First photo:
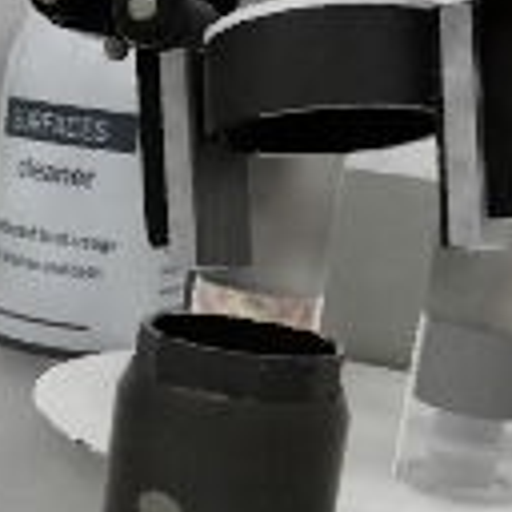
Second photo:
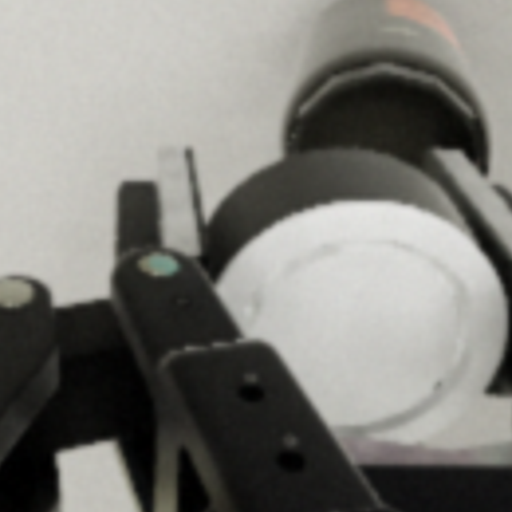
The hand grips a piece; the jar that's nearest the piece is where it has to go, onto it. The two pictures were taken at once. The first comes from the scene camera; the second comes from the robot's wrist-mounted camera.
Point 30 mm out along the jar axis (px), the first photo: x=268, y=155
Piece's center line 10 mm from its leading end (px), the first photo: x=329, y=71
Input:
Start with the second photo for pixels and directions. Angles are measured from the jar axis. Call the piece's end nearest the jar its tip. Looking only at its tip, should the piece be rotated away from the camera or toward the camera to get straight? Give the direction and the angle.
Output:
Away from the camera, 9°
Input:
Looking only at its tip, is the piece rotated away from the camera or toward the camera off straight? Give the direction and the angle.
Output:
Toward the camera, 9°
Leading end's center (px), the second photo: x=329, y=269
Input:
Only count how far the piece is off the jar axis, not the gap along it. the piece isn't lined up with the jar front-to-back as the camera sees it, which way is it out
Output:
back, away from the camera
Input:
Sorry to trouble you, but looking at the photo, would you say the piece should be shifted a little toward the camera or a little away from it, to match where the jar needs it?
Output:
toward
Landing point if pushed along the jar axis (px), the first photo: x=299, y=340
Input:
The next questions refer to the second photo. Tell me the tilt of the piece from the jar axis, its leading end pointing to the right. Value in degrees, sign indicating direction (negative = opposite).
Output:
-14
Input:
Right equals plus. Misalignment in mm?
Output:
-8.9 mm
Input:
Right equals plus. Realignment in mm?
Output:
8.9 mm
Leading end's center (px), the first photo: x=332, y=132
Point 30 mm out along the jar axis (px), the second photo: x=389, y=231
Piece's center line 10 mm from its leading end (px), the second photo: x=344, y=309
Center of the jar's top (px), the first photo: x=242, y=334
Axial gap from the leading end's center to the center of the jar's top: 3.50 cm
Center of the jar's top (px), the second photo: x=385, y=166
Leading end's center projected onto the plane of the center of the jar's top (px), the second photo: x=335, y=187
